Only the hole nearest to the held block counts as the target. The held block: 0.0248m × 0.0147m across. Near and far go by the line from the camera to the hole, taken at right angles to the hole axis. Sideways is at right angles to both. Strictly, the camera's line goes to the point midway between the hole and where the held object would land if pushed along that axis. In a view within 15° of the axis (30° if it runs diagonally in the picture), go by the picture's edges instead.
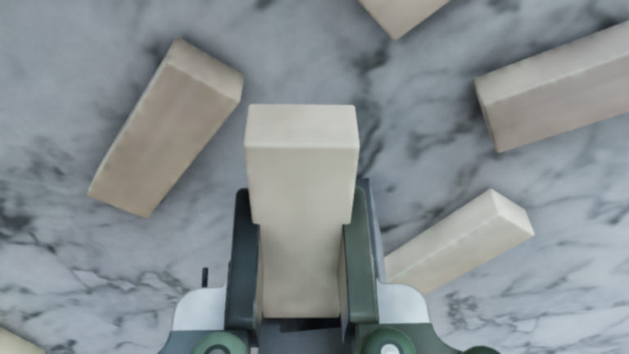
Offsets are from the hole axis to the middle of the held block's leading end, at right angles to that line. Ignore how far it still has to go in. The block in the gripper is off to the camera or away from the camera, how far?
Away from the camera, 2 mm.
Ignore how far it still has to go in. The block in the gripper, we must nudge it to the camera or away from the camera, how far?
To the camera, 2 mm.
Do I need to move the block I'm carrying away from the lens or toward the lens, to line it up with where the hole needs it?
I need to move it toward the lens.
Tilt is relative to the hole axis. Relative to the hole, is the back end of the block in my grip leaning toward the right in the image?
Yes
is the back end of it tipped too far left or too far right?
right
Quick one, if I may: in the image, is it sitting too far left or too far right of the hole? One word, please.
left
